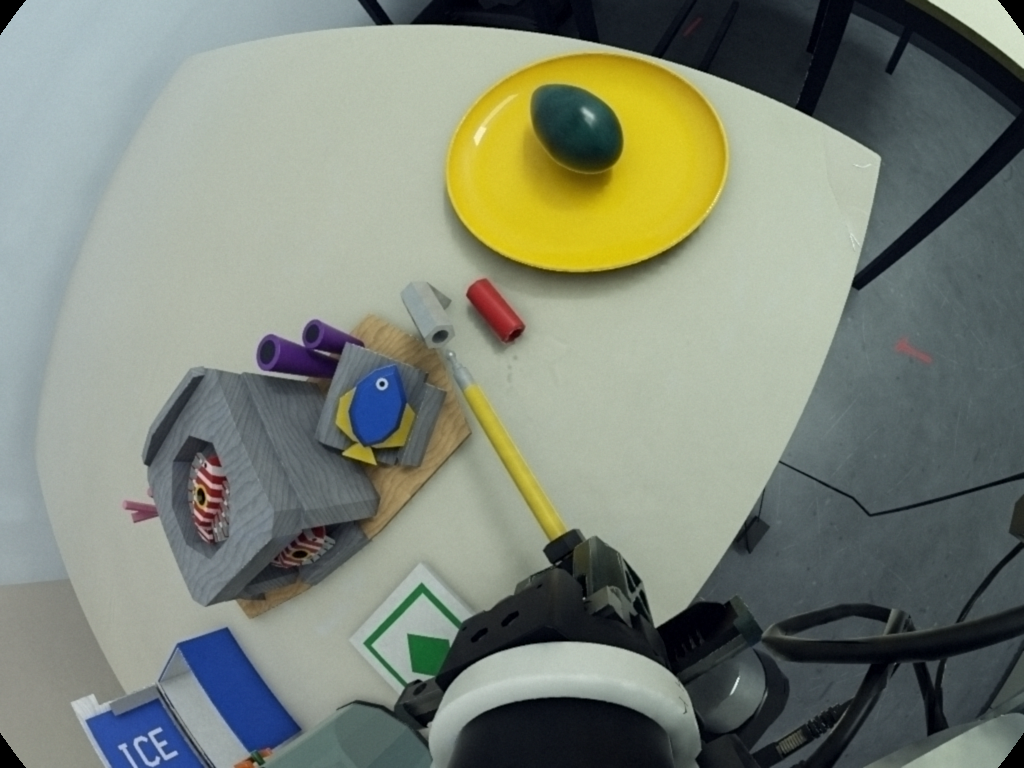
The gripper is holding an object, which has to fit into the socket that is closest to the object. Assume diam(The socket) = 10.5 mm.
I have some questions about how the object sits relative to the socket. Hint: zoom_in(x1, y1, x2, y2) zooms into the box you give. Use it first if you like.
zoom_in(410, 300, 510, 400)
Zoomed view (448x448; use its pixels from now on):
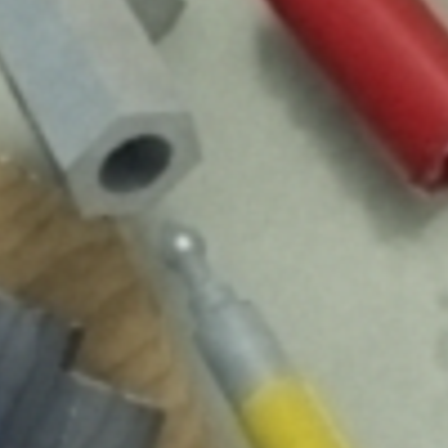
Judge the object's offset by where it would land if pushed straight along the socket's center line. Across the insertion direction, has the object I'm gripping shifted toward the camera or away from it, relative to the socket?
It has shifted away from the camera.
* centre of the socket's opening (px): (135, 164)
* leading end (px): (167, 224)
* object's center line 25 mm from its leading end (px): (254, 372)
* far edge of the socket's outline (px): (148, 186)
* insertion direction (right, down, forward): [-0.49, -0.74, 0.47]
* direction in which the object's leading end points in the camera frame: [-0.49, -0.74, 0.46]
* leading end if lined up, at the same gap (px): (164, 214)
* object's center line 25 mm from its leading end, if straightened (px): (254, 370)
